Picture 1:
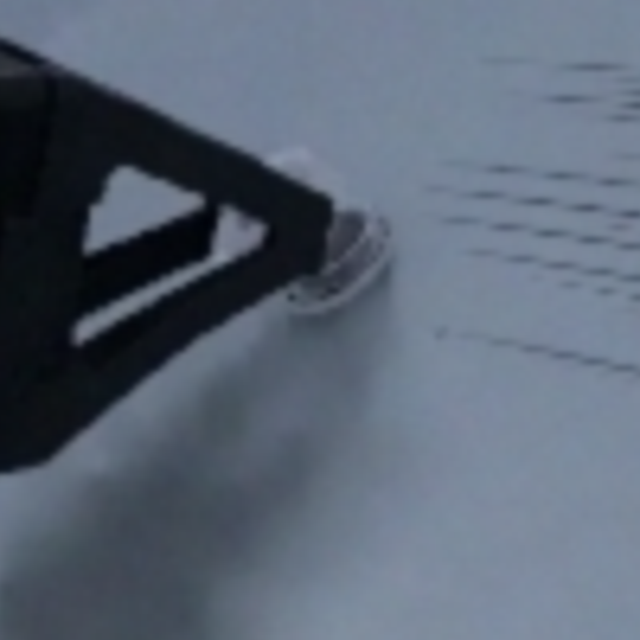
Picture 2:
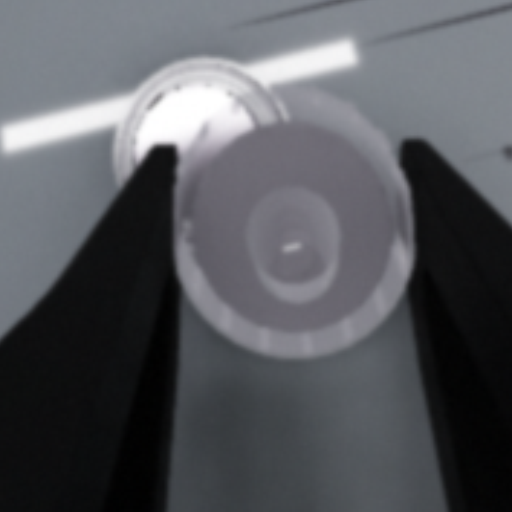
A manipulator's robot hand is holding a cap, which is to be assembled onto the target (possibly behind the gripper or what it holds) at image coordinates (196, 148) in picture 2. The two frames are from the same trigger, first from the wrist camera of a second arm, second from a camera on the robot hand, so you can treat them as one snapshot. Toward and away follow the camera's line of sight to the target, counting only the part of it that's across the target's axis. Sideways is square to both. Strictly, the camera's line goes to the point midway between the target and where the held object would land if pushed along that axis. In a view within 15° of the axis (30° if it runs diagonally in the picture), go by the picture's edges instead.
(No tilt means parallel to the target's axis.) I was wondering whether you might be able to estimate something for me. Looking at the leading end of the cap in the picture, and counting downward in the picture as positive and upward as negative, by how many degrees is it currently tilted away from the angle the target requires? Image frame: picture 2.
-18°
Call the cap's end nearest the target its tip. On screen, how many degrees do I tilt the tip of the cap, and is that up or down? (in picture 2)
18°, down
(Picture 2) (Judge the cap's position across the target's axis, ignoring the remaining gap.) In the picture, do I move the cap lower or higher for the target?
Move it higher in the picture.
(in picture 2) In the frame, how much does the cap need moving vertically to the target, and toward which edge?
7 mm, toward the top edge
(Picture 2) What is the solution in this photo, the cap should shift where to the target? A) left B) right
A
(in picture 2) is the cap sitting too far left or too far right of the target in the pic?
too far right
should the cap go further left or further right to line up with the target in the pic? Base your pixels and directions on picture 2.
further left
